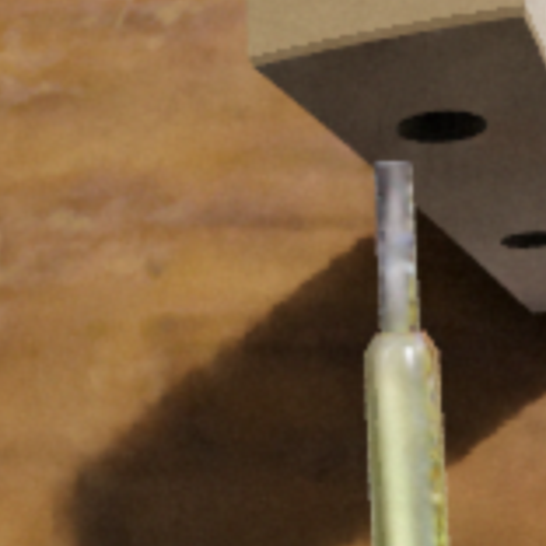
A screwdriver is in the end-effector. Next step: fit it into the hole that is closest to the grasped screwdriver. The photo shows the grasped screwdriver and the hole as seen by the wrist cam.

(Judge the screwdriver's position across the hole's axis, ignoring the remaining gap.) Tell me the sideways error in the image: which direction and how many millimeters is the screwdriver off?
Left, 4 mm

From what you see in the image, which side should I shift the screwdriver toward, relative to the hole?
The right

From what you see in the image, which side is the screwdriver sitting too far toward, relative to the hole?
The left

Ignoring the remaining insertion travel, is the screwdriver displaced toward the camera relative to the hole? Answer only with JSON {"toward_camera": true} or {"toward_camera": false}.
{"toward_camera": false}

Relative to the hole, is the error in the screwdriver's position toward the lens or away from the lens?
Away from the lens

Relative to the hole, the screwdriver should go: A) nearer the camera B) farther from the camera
A

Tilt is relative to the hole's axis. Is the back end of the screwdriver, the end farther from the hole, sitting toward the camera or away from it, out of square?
Away from it

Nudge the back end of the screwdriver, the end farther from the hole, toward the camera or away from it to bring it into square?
Toward the camera
